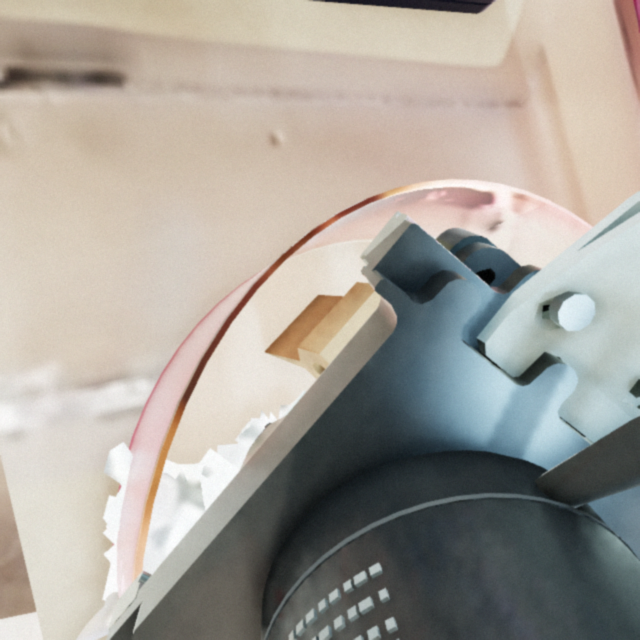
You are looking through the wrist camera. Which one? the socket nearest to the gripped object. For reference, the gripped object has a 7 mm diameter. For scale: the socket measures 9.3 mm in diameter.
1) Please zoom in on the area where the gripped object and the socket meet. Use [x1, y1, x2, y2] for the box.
[260, 330, 360, 430]
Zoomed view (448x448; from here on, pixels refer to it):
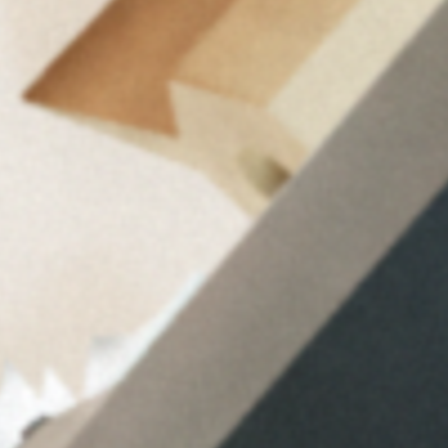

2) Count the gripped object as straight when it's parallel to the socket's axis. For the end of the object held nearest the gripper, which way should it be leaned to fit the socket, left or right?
left

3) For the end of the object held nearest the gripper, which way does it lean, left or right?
right

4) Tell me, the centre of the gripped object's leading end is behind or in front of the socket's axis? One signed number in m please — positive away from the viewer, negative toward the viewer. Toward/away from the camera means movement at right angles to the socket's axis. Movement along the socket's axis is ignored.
-0.002

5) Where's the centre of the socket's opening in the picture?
(276, 184)

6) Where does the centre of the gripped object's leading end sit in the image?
(203, 276)

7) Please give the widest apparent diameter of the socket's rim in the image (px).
104

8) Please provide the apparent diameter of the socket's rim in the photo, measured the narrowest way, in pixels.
35

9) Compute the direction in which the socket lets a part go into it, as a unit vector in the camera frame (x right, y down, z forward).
[0.62, -0.67, 0.41]

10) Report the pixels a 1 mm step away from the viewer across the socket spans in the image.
3.8

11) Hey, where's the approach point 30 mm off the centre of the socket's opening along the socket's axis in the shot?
(58, 438)

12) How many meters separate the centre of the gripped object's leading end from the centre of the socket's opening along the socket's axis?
0.011 m

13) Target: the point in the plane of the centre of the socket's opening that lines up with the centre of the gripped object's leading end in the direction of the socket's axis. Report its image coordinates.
(283, 182)
